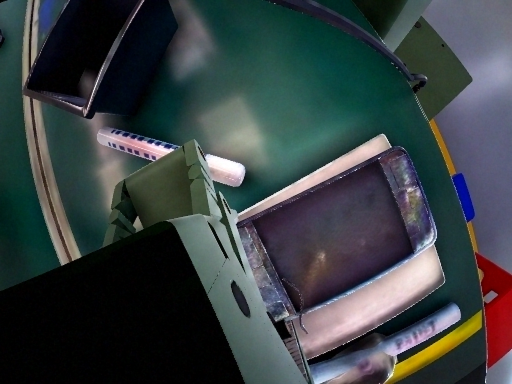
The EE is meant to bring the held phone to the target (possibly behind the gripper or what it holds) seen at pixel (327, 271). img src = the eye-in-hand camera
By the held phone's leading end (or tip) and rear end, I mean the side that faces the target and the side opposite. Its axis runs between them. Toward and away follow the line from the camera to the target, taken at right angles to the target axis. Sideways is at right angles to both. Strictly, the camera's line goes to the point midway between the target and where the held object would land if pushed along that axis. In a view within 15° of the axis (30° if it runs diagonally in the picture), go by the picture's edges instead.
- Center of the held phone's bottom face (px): [315, 249]
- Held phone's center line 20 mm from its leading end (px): [321, 256]
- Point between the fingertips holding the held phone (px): [250, 275]
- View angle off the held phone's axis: 16°
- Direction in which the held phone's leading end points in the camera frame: [0.08, 0.00, 1.00]
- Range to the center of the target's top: 17.8 cm
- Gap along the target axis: 6 mm
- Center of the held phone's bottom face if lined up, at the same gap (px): [328, 274]
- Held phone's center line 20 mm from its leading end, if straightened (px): [319, 257]
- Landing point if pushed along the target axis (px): [314, 247]

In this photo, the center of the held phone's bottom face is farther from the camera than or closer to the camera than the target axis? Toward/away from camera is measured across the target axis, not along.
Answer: Closer

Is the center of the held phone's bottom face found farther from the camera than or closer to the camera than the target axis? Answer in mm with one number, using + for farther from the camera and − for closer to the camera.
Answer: -20

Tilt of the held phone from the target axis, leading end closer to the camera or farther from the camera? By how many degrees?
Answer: 0°

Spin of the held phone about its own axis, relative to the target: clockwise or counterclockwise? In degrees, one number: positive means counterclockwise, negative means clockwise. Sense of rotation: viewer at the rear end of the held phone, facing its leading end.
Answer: -3

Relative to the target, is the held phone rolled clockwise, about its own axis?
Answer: Yes

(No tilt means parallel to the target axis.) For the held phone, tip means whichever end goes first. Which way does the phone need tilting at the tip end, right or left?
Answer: Right
